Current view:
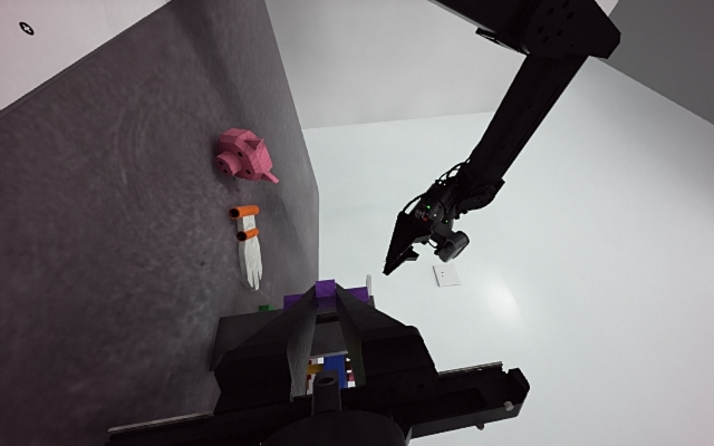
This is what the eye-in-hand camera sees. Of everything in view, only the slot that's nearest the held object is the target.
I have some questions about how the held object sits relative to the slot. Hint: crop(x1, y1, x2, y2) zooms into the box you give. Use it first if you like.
crop(260, 240, 390, 370)
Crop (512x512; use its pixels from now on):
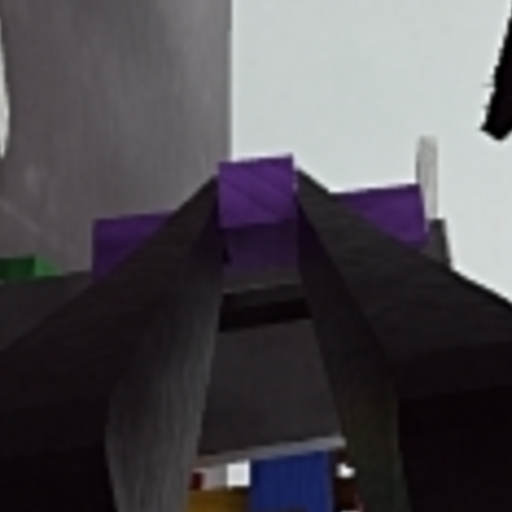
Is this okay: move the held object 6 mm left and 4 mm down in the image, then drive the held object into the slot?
Not yet. Swing the held object's tail end 7° left, pivoting on its leading end. Then make that move, and guide it straight in.
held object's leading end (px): [270, 283]
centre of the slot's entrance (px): [249, 308]
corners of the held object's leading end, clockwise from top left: [151, 291], [384, 262], [386, 276], [151, 306]
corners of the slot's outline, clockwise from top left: [124, 307], [371, 271], [375, 309], [123, 346]
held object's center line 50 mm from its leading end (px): [263, 233]
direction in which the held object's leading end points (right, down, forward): [-0.08, 0.54, 0.83]
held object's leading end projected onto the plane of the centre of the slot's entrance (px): [275, 290]
